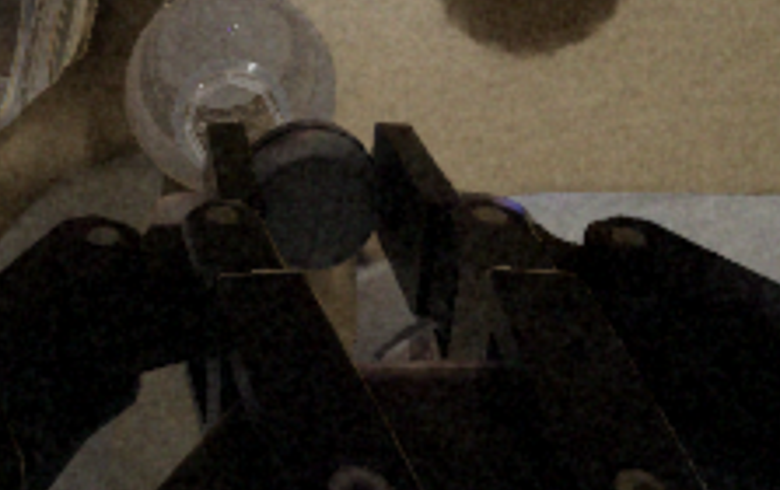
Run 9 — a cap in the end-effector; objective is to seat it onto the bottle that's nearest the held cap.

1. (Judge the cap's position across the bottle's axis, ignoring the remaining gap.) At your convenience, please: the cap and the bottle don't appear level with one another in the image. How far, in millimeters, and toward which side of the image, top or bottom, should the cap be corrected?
Toward the top, 5 mm

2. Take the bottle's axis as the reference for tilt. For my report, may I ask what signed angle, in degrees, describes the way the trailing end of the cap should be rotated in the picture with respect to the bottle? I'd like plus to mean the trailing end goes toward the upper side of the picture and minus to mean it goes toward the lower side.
+10°

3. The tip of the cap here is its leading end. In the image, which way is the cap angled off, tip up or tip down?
Tip up
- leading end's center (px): [305, 187]
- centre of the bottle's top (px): [232, 125]
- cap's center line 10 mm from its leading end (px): [314, 210]
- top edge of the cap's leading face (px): [308, 119]
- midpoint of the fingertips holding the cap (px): [303, 166]

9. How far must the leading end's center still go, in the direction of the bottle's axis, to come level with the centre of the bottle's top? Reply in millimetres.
Unclear from nearly end-on: about 32 to 54 mm. A look from the side would settle it.
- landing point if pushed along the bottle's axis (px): [287, 144]
